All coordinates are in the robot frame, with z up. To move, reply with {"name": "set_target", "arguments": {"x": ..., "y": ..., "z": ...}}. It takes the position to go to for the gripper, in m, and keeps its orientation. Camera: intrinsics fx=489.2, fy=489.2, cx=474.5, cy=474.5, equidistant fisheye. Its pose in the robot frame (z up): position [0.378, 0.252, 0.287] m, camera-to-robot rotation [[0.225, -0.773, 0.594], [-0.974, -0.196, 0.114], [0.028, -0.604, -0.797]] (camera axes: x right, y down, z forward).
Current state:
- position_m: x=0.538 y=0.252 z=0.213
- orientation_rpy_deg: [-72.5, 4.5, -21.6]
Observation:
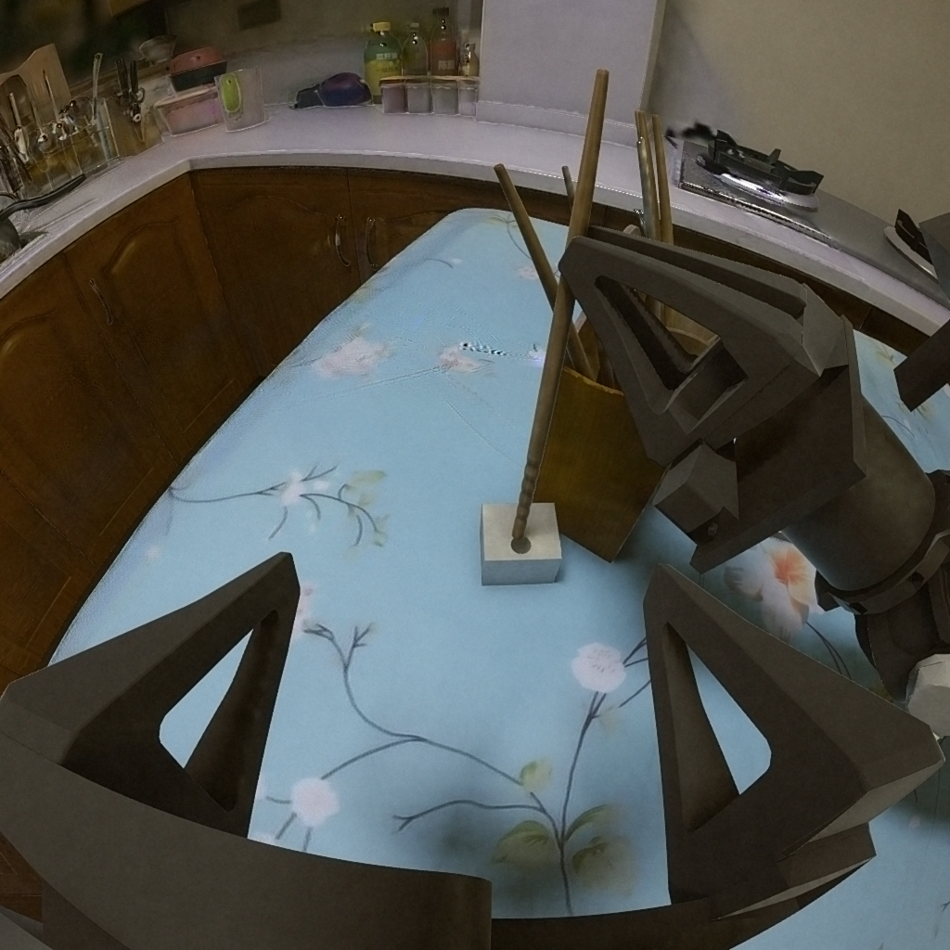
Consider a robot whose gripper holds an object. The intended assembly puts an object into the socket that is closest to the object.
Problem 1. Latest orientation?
[-72.5, 4.5, -21.6]
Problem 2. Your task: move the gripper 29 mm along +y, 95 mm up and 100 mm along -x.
{"name": "set_target", "arguments": {"x": 0.438, "y": 0.281, "z": 0.308}}
